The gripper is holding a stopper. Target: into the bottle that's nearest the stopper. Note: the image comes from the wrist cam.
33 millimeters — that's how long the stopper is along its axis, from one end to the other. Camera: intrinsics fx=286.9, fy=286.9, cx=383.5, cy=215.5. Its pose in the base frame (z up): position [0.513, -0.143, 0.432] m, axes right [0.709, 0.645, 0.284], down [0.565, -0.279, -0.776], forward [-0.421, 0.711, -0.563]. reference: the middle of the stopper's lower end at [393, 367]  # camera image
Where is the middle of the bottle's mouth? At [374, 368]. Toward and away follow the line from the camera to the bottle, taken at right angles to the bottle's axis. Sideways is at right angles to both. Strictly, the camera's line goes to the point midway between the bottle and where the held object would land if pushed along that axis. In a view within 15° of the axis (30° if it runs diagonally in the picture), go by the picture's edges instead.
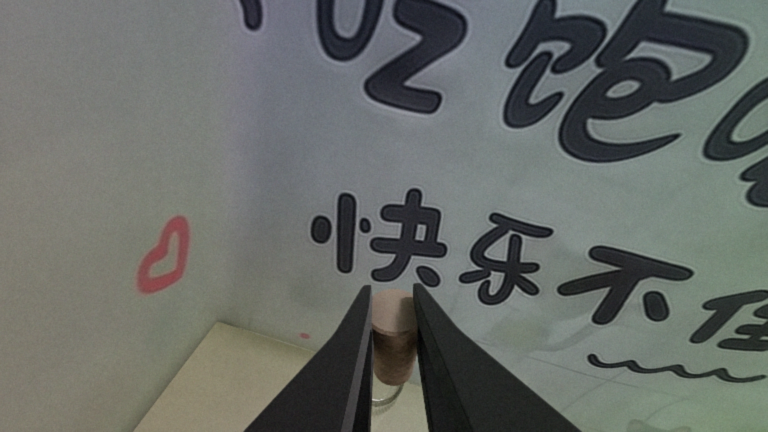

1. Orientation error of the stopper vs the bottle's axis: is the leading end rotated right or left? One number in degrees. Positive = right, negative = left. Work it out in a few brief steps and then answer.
Leading end at [393, 367]
30 mm back along its center line: [394, 315]
If it were straight, that would be at [418, 327]
The difference has a component of 26.7 px left
At about 2.82 px/mm, that's 26.7 / 2.82 = 9.5 mm
Its upper end leans asin(9.5 / 30) = 18° that way, so its leading end points right
Answer: +18

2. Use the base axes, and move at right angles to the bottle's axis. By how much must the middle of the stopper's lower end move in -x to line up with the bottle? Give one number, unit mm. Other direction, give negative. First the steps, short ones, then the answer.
Move right ≈ -6.4 mm, along [0.98, 0.21, 0.00]
Move away from the camera ≈ -3.7 mm, along [-0.21, 0.98, 0.00]
x: -6.4 × 0.98 + -3.7 × -0.21 = -5.5 mm
Answer: +5.5

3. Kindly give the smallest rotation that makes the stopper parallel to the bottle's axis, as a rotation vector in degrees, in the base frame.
[-4, 18, 0]

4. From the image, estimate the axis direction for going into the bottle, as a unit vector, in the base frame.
[0.00, 0.00, -1.00]

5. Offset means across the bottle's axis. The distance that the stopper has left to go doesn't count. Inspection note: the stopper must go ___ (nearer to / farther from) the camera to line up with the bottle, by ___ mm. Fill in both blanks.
Nearer to, 3.7 mm
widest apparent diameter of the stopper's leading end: 40 px
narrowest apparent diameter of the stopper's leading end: 37 px
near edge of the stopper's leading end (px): [383, 384]
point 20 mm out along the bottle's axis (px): [388, 343]
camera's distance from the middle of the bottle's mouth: 13.7 cm
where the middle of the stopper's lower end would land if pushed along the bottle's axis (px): [391, 370]
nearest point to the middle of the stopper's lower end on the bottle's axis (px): [376, 365]
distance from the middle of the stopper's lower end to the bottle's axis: 7.4 mm
